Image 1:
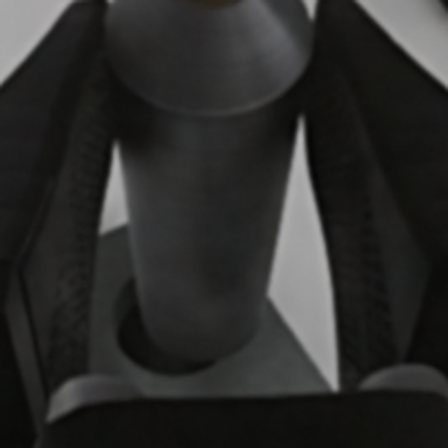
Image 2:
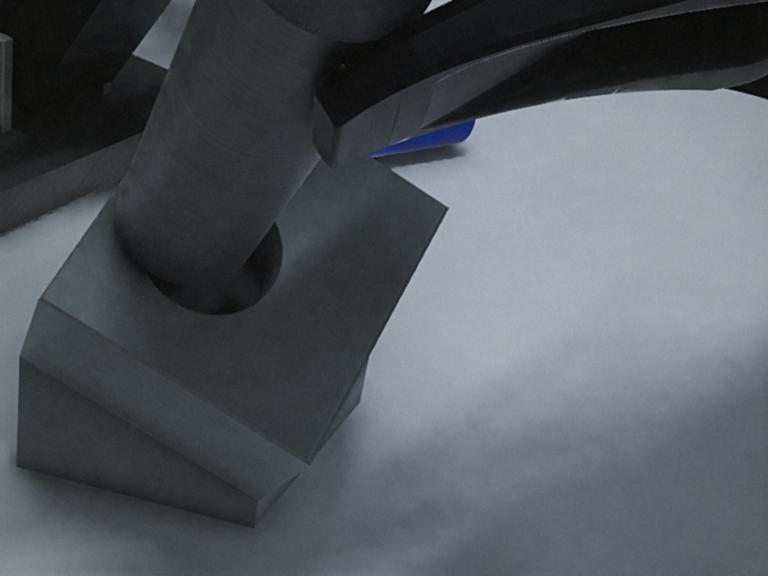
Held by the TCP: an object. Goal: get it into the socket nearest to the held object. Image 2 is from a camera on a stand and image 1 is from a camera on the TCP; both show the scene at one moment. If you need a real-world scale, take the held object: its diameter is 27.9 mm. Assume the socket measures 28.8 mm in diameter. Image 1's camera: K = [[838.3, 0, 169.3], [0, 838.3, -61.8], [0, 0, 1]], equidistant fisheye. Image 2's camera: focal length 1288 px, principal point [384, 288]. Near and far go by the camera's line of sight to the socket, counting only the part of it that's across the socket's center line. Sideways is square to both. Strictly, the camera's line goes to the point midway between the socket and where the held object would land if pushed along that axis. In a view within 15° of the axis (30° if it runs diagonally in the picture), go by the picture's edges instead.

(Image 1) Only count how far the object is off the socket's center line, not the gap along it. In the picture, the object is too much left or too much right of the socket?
Too much right
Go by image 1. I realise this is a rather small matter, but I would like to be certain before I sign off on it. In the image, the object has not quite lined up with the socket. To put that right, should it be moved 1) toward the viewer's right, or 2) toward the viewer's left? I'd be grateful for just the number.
2
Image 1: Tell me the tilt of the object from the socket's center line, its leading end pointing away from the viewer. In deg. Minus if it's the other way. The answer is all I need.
-1
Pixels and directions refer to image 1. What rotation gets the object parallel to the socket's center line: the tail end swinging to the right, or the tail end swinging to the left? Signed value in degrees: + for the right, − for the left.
0
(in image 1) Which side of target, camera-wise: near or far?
Far.
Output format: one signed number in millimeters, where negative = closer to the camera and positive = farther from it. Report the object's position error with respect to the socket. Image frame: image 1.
2.1
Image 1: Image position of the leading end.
[202, 307]
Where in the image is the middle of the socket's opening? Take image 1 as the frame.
[174, 317]
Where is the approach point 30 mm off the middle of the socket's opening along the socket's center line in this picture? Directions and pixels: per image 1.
[171, 266]
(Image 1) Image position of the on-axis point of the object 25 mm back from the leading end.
[203, 263]
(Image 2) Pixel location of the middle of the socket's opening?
[211, 245]
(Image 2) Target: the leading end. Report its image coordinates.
[187, 220]
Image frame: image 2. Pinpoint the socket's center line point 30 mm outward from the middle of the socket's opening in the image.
[249, 186]
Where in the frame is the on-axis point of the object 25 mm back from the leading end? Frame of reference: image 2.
[214, 170]
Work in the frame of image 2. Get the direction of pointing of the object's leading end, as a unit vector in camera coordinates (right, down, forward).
[-0.33, 0.31, 0.89]
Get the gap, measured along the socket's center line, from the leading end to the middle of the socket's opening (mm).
0.9 mm
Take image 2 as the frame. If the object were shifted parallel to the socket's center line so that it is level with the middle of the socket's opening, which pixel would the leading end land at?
[186, 222]
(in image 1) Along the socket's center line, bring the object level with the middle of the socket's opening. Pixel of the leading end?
[202, 308]
